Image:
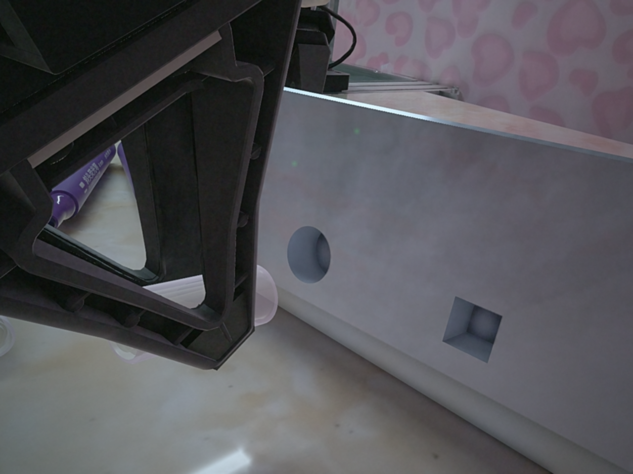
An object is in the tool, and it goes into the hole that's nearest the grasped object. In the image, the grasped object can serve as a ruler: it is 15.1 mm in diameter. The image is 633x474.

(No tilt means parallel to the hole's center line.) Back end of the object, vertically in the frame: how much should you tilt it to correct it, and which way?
4°, up
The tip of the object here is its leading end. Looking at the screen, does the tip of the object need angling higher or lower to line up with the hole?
Lower
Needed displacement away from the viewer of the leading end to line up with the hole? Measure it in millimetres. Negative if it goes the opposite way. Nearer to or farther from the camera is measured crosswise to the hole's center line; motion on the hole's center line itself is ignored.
3.7
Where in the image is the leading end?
(257, 294)
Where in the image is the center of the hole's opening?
(308, 254)
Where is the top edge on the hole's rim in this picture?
(304, 226)
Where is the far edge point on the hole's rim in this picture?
(287, 258)
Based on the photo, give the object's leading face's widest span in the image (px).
60 px
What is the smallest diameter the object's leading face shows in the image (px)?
39 px
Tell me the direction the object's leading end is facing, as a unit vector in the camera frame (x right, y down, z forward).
[0.66, -0.11, 0.74]
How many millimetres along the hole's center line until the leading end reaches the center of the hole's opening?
25.3 mm
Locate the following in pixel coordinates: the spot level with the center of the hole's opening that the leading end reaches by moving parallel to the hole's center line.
(321, 283)
